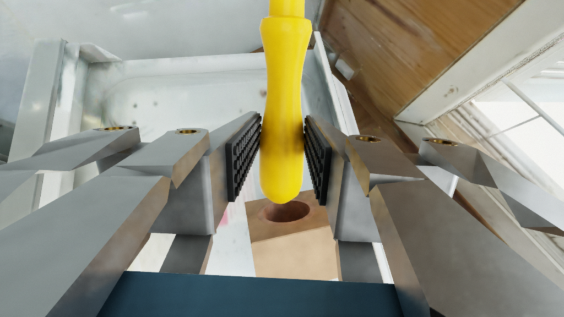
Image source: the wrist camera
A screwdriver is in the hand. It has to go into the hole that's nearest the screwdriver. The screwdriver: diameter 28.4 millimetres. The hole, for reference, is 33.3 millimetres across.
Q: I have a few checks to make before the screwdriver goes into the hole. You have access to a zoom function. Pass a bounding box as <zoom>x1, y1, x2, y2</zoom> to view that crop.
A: <zoom>150, 50, 370, 270</zoom>
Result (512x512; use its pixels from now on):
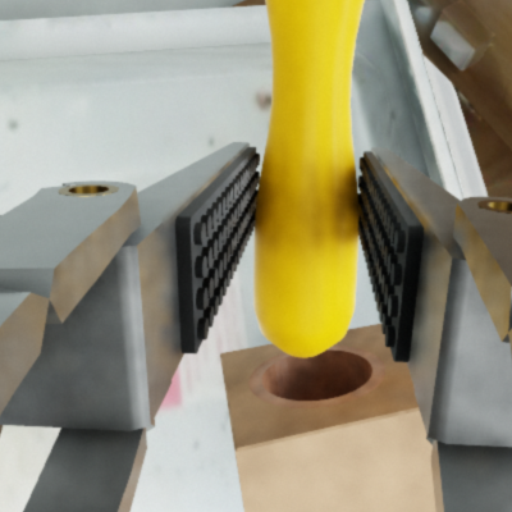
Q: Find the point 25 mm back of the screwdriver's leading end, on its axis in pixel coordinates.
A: [304, 267]
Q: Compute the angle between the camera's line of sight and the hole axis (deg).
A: 64
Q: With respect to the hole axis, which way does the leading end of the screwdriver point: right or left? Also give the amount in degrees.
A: 6 deg left
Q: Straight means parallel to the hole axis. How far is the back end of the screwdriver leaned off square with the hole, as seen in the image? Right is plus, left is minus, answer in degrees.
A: 6°
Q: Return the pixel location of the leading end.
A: [303, 342]
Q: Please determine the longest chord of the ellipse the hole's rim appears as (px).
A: 110
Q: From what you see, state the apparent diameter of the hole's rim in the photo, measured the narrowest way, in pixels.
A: 50
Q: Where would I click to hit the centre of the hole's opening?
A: [316, 372]
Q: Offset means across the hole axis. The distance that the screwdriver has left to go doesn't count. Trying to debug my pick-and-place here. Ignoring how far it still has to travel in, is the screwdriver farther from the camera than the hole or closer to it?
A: Closer
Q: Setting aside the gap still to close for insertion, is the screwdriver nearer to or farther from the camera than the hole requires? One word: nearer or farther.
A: nearer
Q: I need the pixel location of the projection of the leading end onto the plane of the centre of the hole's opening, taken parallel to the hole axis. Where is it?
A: [307, 376]
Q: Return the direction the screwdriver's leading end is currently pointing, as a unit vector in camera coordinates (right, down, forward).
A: [-0.02, 0.89, 0.46]
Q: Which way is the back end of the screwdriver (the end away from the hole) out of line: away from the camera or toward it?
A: Toward it
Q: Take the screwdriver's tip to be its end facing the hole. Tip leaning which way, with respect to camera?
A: Away from the camera.
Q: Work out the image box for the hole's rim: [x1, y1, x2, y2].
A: [261, 350, 372, 400]
